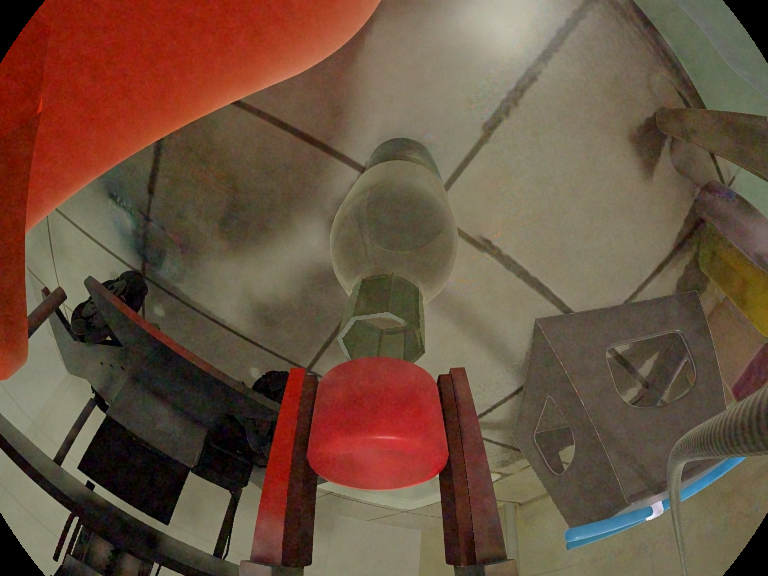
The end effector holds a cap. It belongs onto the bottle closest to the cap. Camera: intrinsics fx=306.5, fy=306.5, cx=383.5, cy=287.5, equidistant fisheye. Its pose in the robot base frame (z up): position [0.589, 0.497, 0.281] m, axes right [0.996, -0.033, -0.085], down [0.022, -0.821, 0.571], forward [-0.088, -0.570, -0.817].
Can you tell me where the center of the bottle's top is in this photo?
(381, 345)
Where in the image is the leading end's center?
(377, 392)
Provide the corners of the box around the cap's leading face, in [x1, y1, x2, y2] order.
[320, 352, 435, 422]
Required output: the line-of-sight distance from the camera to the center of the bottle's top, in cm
8.9 cm
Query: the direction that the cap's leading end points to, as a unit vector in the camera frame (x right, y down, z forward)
[-0.02, -0.55, 0.84]
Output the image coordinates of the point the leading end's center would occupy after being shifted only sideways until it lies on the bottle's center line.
(375, 385)
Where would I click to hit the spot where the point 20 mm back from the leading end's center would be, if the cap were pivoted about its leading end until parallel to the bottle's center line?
(368, 461)
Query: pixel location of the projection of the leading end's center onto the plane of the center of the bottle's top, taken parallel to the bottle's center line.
(382, 352)
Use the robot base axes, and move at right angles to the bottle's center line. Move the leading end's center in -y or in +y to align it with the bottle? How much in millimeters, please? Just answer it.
+y, 3 mm
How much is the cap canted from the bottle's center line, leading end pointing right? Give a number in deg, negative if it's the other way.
-5.7
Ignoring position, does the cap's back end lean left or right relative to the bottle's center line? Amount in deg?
Right, 5.7°
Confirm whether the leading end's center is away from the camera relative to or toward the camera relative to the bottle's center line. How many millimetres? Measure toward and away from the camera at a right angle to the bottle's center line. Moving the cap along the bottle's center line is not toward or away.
Away, 3 mm
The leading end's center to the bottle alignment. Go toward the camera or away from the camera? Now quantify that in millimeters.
Toward, 3 mm
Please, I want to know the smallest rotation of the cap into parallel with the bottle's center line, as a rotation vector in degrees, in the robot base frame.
[2, -6, 0]
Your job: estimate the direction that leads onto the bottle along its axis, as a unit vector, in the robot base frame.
[0.00, 0.00, -1.00]
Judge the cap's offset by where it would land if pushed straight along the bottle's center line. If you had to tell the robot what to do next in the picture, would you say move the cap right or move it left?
I'd say move it left.
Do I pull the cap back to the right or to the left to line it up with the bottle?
left
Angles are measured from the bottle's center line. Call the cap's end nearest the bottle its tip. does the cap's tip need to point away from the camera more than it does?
no
